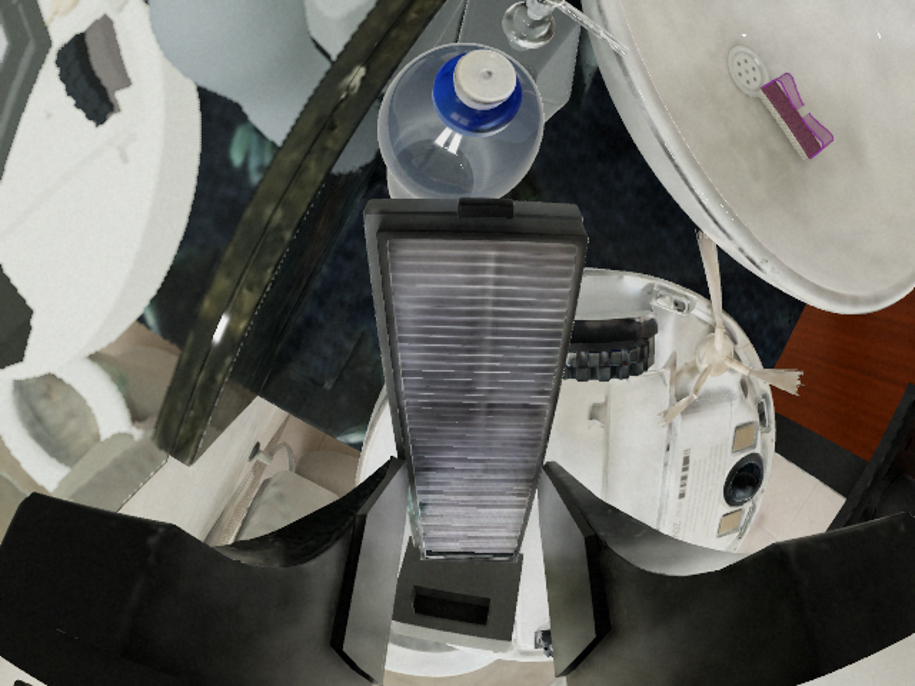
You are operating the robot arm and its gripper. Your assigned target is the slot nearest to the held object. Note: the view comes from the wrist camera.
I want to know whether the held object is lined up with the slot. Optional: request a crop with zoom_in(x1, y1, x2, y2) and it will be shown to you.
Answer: zoom_in(230, 210, 690, 670)
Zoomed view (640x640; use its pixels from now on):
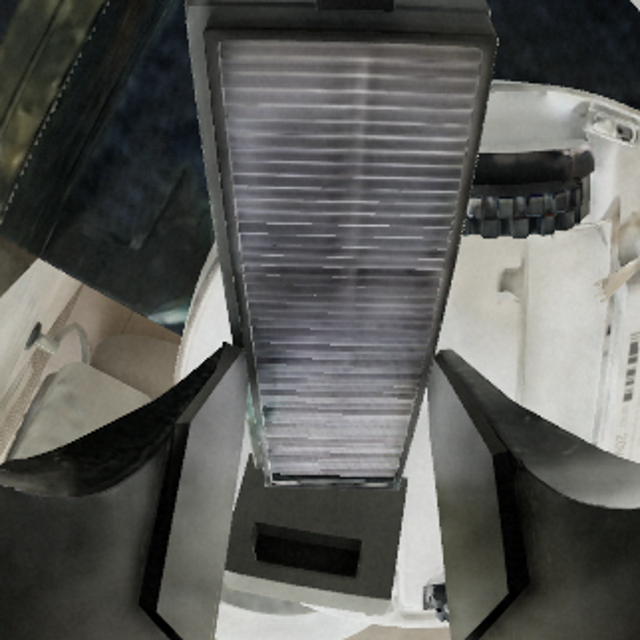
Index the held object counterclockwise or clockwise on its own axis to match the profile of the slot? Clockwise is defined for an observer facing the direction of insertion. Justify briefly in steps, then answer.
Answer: Across its leading end, its midline runs from [254, 468] to [397, 472]
Matched to the slot, that would run from [256, 459] to [397, 482]
So it's rolled about 9° counterclockwise
So: Clockwise
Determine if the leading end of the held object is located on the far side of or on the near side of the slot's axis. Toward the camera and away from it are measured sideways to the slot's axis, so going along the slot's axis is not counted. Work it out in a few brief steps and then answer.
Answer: Leading end at [326, 471], slot at [304, 549]
Gap along the axis ≈ 100.9 mm
Pushed straight in, it lands at [325, 557]
Its miss has a component of 8.0 px to the near side
Scale that way ≈ 2.08 px/mm
Offset = 8.0 / 2.08 = 3.8 mm
So: Near side
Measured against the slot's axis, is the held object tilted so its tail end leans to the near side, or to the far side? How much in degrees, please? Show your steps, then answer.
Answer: Leading end at [326, 471]
50 mm back along its center line: [328, 388]
If it were straight, that would be at [326, 393]
The difference has a component of 4.2 px to the far side
At about 3.48 px/mm, that's 4.2 / 3.48 = 1.2 mm
Its tail end leans asin(1.2 / 50) = 1° that way, so its leading end points to the near side
So: Far side, 1 degree
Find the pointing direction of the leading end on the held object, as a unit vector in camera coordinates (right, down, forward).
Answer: [0.00, 0.76, 0.65]
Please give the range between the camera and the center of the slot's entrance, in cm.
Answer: 30.4 cm
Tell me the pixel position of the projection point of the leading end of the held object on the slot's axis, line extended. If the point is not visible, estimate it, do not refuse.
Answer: [295, 461]
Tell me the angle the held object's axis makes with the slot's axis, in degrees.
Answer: 2 degrees
